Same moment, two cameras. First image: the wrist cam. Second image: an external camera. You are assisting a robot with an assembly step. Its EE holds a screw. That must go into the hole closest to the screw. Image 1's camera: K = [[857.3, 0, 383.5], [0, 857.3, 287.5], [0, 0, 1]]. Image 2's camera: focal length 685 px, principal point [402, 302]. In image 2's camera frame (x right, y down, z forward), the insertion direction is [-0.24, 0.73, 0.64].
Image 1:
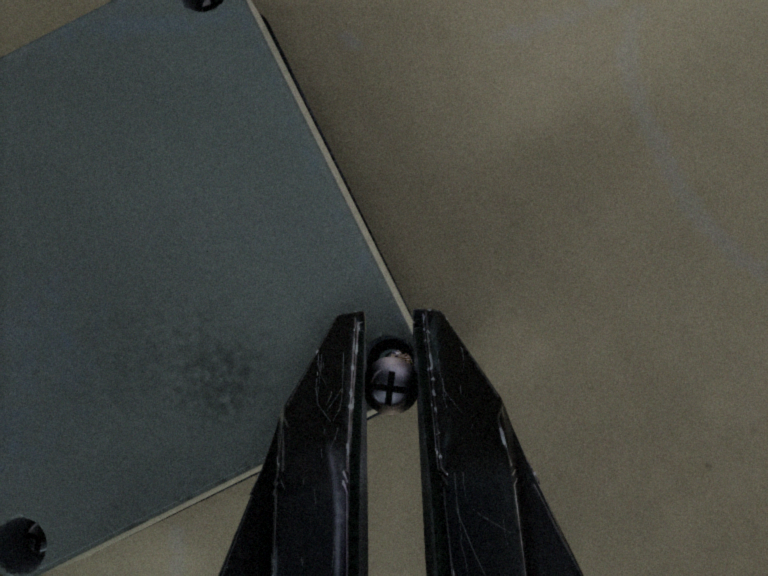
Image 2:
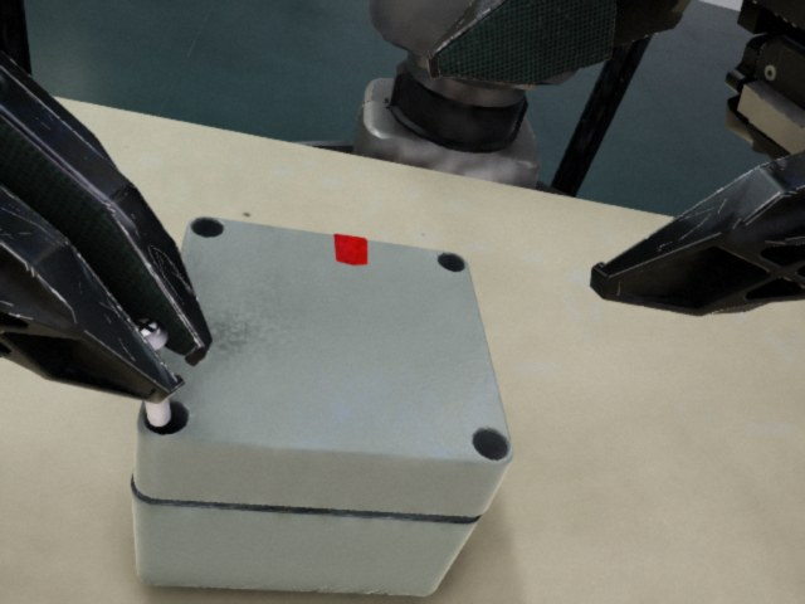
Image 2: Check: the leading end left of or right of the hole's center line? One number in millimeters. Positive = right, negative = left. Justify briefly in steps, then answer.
Leading end at [160, 420], hole at [166, 416]
Gap along the axis ≈ 0.7 mm
Pushed straight in, it lands at [160, 422]
Its miss has a component of 6.2 px left
Scale that way ≈ 5.44 px/mm
Offset = 6.2 / 5.44 = 1.1 mm
So: -1.1
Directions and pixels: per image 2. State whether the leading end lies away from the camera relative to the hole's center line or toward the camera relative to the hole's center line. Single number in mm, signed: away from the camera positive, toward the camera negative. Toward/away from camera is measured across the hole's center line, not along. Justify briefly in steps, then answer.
Leading end at [160, 420], hole at [166, 416]
Gap along the axis ≈ 0.7 mm
Pushed straight in, it lands at [160, 422]
Its miss has a component of 5.5 px toward the camera
Scale that way ≈ 4.1 px/mm
Offset = 5.5 / 4.1 = 1.3 mm
So: -1.3
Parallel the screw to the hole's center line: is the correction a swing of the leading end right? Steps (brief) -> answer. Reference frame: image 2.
Leading end at [160, 420]
20 mm back along its center line: [147, 343]
If it were straight, that would be at [161, 348]
The difference has a component of 14.6 px left
At about 6.08 px/mm, that's 14.6 / 6.08 = 2.4 mm
Its tail end leans asin(2.4 / 20) = 7° that way, so its leading end points right
So: No
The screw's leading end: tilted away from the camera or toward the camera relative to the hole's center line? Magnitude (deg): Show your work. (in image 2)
Leading end at [160, 420]
20 mm back along its center line: [147, 343]
If it were straight, that would be at [161, 348]
The difference has a component of 6.0 px away from the camera
At about 4.14 px/mm, that's 6.0 / 4.14 = 1.4 mm
Its tail end leans asin(1.4 / 20) = 4° that way, so its leading end points toward the camera
So: Toward, 4 degrees
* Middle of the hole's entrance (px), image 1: [387, 362]
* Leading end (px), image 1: [398, 363]
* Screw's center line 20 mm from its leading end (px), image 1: [391, 383]
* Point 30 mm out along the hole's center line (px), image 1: [370, 359]
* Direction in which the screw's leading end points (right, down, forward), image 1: [0.06, -0.04, 1.00]
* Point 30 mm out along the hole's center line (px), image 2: [169, 304]
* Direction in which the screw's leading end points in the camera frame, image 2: [-0.10, 0.78, 0.62]
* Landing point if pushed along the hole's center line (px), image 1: [399, 363]
